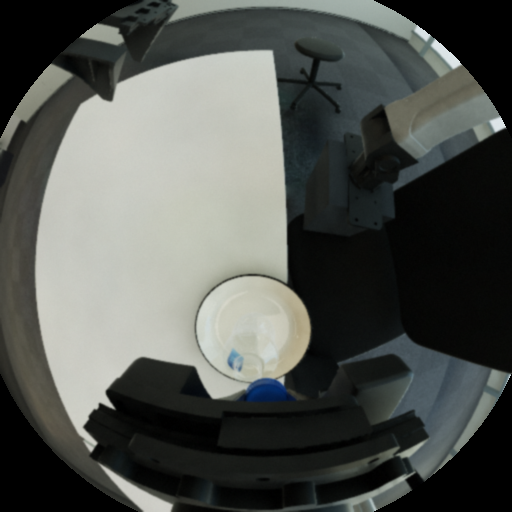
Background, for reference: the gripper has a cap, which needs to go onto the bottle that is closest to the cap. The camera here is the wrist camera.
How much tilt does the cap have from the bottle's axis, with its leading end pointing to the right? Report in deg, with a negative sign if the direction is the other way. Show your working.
Leading end at (266, 396)
10 mm back along its center line: (266, 400)
If it were straight, that would be at (266, 403)
The difference has a component of 0.2 px to the left
At about 1.39 px/mm, that's 0.2 / 1.39 = 0.1 mm
Its rear end leans asin(0.1 / 10) = 1° that way, so its leading end points to the right
=> 1
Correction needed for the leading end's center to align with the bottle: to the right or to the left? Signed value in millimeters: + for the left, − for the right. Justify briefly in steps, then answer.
Leading end at (266, 396), bottle at (247, 374)
Gap along the axis ≈ 35.2 mm
Pushed straight on, it lands at (265, 374)
Its miss has a component of 18.3 px to the right
Scale that way ≈ 1.08 px/mm
Offset = 18.3 / 1.08 = 16.9 mm
=> 16.9
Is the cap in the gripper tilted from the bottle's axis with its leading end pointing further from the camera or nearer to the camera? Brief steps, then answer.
If it were straight, the cap would be seen about 38° from end-on
It's seen about 22° from end-on
Its rear end leans 38 - 22 = 16° nearer to the camera, so its leading end points further from the camera
=> further
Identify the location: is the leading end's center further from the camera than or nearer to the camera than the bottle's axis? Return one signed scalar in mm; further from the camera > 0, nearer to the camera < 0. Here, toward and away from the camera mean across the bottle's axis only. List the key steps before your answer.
Leading end at (266, 396), bottle at (247, 374)
Gap along the axis ≈ 35.2 mm
Pushed straight on, it lands at (265, 374)
Its miss has a component of 2.0 px nearer to the camera
Scale that way ≈ 0.87 px/mm
Offset = 2.0 / 0.87 = 2.3 mm
=> -2.3
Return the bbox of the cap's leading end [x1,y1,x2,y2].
[245, 377, 287, 413]
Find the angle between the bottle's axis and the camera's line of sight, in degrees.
32 deg
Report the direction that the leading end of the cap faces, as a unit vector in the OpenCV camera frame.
[0.04, 0.33, 0.94]
